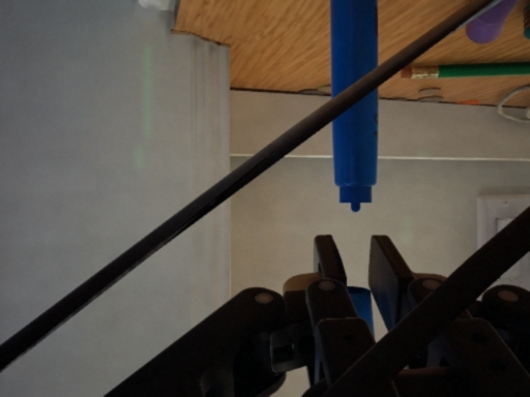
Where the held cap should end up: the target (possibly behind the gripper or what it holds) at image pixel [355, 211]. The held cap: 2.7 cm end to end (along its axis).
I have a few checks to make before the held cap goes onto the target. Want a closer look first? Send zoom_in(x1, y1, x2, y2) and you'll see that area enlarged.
zoom_in(270, 200, 420, 350)
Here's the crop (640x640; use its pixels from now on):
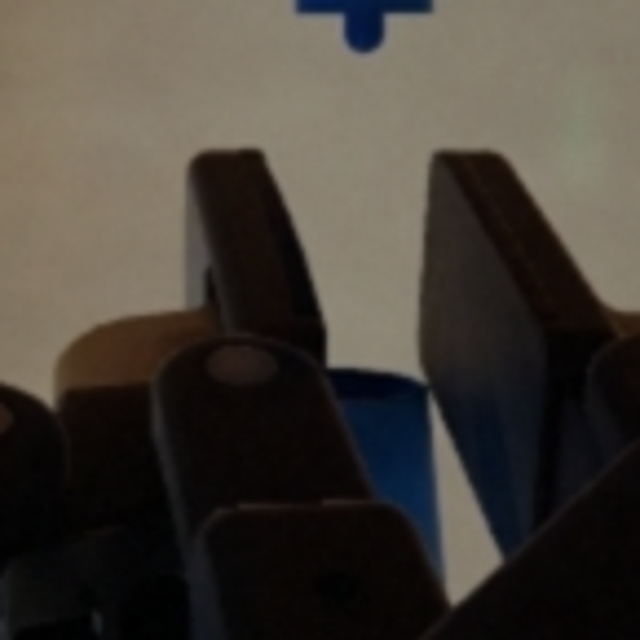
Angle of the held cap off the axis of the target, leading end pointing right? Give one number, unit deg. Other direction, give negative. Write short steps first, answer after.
Leading end at (345, 383)
10 mm back along its center line: (346, 495)
If it were straight, that would be at (346, 495)
The difference has a component of 0.2 px left
At about 11.5 px/mm, that's 0.2 / 11.5 = 0.0 mm
Its tail end leans asin(0.0 / 10) = 0° that way
=> 0
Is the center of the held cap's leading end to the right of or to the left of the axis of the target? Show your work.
Leading end at (345, 383), target at (364, 50)
Gap along the axis ≈ 29.6 mm
Pushed straight on, it lands at (342, 52)
Its miss has a component of 22.0 px left
Scale that way ≈ 11.37 px/mm
Offset = 22.0 / 11.37 = 1.9 mm
=> left
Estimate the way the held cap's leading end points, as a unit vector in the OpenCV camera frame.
[-0.01, -1.00, 0.00]
